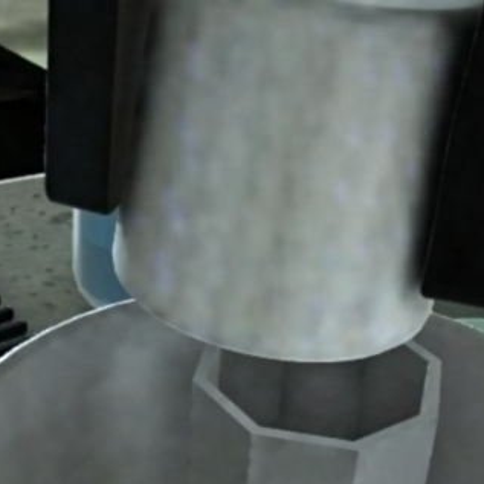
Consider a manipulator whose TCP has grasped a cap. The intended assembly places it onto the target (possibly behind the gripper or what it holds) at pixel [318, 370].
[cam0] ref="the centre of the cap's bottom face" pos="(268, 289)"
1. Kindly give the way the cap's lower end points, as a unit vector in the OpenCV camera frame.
[-0.13, 0.87, 0.47]
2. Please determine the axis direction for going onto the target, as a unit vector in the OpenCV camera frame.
[-0.03, 0.84, 0.55]
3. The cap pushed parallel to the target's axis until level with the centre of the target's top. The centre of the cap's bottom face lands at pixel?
(261, 369)
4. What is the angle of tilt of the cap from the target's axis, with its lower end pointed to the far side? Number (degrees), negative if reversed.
-6
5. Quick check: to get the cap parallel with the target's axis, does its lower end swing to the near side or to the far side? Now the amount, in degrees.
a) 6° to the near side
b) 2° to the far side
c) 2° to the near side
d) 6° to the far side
d
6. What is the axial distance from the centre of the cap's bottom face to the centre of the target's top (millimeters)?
10.7
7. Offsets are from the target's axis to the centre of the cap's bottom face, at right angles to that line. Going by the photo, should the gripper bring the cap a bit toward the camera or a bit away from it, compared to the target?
A bit away from the camera, 1.1 mm.
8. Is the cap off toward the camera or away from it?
toward
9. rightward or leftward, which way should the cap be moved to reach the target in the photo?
rightward
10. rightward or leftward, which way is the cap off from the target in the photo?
leftward
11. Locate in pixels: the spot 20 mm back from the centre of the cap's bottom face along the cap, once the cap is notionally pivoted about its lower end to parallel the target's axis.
(284, 116)
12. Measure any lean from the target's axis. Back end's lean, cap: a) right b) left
a
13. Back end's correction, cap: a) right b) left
b
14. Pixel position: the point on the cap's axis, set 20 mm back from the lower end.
(302, 111)
